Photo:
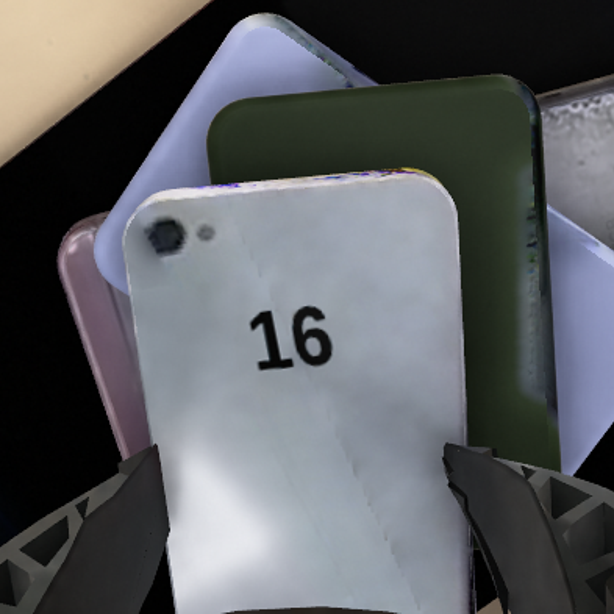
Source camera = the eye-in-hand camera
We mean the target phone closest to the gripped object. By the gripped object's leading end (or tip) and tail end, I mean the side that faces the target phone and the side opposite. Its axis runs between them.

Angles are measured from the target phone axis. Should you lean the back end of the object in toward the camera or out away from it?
toward

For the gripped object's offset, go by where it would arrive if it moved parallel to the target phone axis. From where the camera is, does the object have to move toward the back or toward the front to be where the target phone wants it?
front

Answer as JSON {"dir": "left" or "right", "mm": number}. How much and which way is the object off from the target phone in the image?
{"dir": "left", "mm": 20}

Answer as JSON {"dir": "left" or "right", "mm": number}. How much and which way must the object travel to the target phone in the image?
{"dir": "right", "mm": 20}

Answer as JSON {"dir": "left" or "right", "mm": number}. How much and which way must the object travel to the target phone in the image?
{"dir": "right", "mm": 20}
